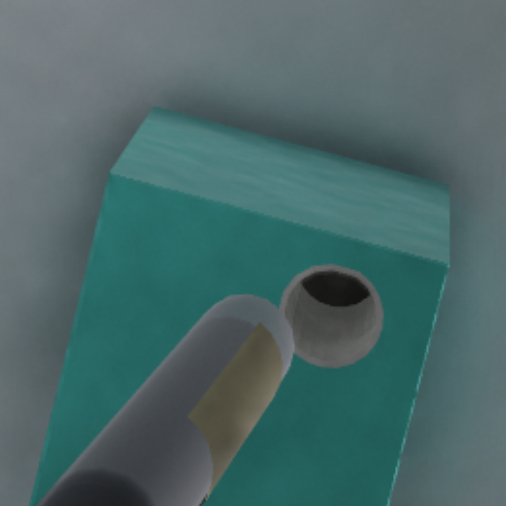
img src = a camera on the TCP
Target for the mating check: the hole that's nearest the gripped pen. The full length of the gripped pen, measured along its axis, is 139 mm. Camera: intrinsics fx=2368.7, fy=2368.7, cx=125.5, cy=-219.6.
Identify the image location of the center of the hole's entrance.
(329, 315)
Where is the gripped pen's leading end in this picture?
(250, 336)
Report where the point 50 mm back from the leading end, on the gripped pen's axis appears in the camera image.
(134, 487)
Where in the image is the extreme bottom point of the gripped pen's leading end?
(250, 381)
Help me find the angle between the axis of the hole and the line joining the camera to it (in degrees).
15.5 degrees
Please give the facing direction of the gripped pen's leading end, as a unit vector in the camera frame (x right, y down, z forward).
[0.23, -0.01, 0.97]
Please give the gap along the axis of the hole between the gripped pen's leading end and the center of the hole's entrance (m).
0.040 m
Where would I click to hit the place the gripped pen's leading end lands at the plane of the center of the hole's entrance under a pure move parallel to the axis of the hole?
(279, 240)
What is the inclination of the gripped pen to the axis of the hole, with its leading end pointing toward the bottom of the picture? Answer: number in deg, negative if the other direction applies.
2.0
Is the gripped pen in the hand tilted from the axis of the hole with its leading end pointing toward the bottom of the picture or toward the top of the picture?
Down
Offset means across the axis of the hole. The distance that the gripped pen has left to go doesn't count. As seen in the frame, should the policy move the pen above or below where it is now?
Below
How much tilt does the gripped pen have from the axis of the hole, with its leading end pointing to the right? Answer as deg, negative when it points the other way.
5.8
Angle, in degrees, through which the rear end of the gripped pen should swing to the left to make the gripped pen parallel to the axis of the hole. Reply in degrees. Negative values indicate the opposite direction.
-5.8
